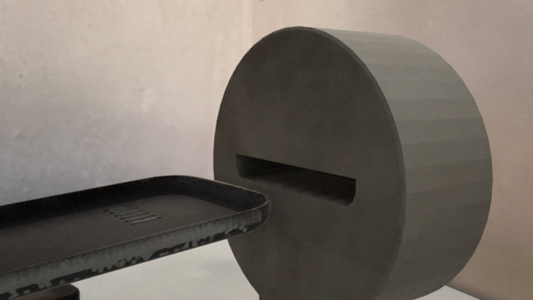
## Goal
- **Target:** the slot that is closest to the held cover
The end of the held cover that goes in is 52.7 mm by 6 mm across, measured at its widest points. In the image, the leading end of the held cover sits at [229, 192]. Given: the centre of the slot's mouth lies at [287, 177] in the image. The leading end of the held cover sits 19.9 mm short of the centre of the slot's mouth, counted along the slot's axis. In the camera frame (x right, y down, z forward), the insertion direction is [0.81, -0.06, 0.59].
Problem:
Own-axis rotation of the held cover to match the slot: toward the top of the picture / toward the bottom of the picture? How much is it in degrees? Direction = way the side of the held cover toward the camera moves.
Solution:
Down, 1°
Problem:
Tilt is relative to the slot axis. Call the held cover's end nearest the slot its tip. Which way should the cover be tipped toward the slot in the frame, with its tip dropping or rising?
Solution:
dropping
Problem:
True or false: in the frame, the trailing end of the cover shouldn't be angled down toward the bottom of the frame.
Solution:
True
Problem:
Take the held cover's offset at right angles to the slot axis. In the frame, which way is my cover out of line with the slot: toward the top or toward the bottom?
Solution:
bottom
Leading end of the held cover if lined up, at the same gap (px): [228, 184]
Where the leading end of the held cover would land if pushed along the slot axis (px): [288, 185]
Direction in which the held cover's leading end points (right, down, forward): [0.79, -0.15, 0.59]
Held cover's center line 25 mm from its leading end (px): [142, 213]
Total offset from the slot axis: 2.2 mm
